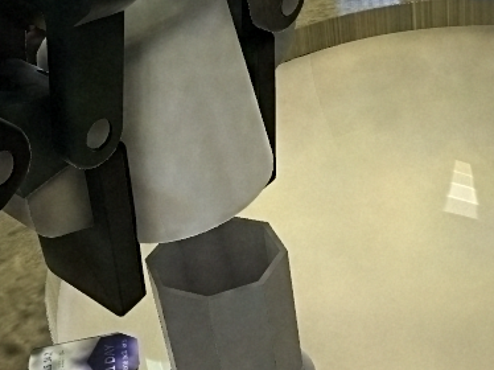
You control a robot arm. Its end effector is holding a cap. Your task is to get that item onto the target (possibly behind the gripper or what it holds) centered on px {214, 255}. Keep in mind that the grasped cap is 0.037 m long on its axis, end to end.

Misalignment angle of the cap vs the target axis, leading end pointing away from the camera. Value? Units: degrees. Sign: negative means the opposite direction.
-2

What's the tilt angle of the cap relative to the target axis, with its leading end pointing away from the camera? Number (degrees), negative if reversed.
-2

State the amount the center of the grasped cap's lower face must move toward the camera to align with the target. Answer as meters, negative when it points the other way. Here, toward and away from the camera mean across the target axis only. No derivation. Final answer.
-0.0053

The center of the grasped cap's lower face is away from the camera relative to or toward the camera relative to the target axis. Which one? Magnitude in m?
toward, 0.0053 m

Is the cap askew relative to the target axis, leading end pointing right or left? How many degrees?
right, 8°

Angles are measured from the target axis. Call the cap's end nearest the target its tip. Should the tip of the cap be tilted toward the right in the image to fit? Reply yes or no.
no

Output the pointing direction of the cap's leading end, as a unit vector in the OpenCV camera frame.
[0.32, 0.81, 0.49]

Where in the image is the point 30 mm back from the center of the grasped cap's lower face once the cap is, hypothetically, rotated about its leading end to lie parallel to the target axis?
[157, 47]

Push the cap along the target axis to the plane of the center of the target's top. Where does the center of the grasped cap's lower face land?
[203, 272]
